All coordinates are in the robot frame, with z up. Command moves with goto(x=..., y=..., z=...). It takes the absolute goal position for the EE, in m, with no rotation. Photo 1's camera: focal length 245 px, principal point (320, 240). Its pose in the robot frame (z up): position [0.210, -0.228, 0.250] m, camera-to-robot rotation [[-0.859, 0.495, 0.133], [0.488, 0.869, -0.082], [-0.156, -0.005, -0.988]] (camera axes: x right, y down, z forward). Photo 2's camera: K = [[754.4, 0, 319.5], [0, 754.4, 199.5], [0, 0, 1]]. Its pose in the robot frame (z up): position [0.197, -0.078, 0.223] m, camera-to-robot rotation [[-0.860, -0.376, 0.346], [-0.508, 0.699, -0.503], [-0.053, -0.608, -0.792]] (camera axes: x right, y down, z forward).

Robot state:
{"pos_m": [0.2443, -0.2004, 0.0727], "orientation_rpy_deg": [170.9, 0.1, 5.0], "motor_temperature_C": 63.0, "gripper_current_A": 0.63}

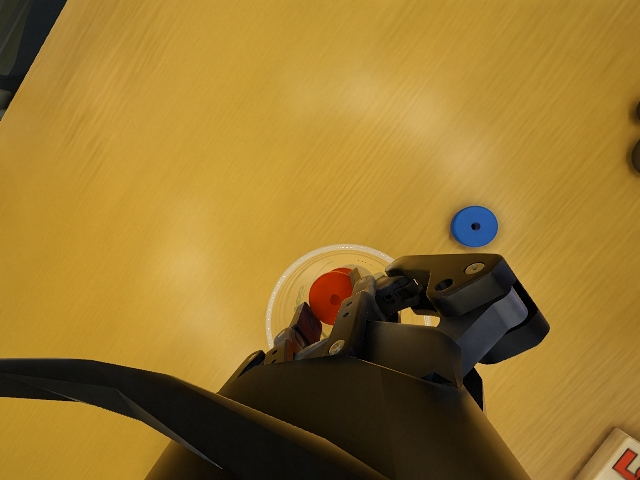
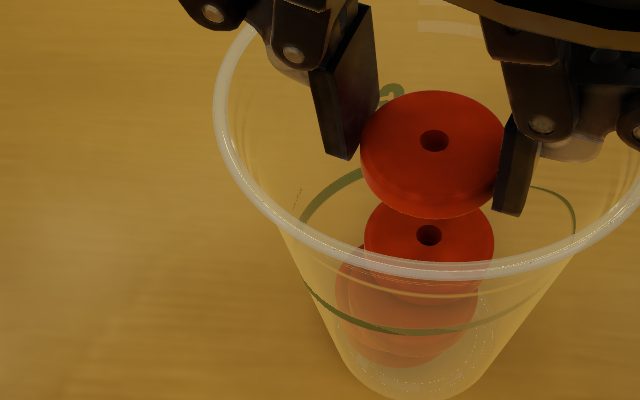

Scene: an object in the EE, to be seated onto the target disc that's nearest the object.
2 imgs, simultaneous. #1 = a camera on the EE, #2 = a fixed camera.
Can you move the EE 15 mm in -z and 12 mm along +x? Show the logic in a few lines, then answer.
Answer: Now at [0.2443, -0.2004, 0.0727]
Move by [0.0120, 0.0000, -0.0150]
x: 0.2443 + 0.0120 = 0.2563
y: -0.2004 + 0.0000 = -0.2004
z: 0.0727 - 0.0150 = 0.0577
Final answer: goto(x=0.2563, y=-0.2004, z=0.0577)
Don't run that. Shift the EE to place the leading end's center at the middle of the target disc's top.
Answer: goto(x=0.2421, y=-0.1979, z=0.0443)
